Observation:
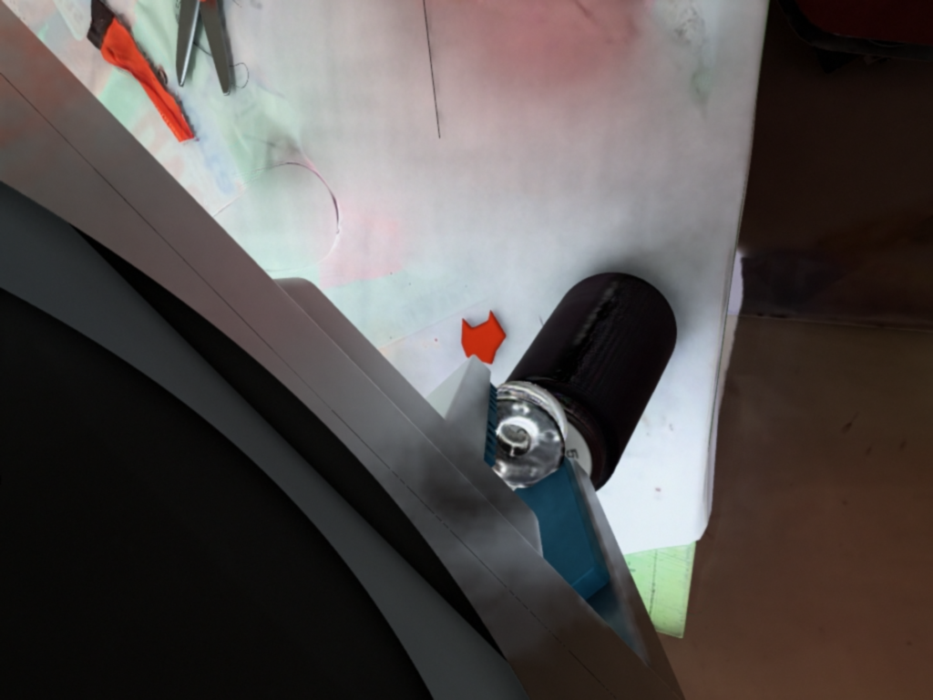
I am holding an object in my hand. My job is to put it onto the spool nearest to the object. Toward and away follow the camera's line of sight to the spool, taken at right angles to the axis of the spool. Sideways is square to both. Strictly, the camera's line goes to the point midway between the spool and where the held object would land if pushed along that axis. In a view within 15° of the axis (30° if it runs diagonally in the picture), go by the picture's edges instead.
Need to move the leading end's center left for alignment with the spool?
No
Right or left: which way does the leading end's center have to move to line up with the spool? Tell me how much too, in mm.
Right, 8 mm
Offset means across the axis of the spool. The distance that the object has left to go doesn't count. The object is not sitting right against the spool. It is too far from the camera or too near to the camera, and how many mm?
Too near to the camera, by 14 mm.
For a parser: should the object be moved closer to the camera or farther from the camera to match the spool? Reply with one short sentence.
It should be moved farther from the camera.
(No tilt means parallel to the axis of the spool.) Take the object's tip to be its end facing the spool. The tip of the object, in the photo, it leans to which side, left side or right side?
left
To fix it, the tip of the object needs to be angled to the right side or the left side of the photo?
It needs to be angled to the right side.
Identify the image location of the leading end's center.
[521, 421]
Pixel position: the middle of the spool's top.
[538, 456]
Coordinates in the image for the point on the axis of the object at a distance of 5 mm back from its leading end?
[517, 433]
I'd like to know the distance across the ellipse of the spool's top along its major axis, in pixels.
126 px
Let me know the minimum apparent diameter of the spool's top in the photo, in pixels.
101 px
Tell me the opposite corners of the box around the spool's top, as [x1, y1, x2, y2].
[482, 399, 600, 509]
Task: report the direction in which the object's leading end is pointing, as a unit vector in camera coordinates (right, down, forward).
[0.28, -0.38, 0.88]
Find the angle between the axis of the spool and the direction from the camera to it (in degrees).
35 degrees
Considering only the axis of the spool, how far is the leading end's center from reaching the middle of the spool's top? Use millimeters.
12 mm
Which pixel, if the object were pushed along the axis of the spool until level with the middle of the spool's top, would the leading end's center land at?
[537, 400]
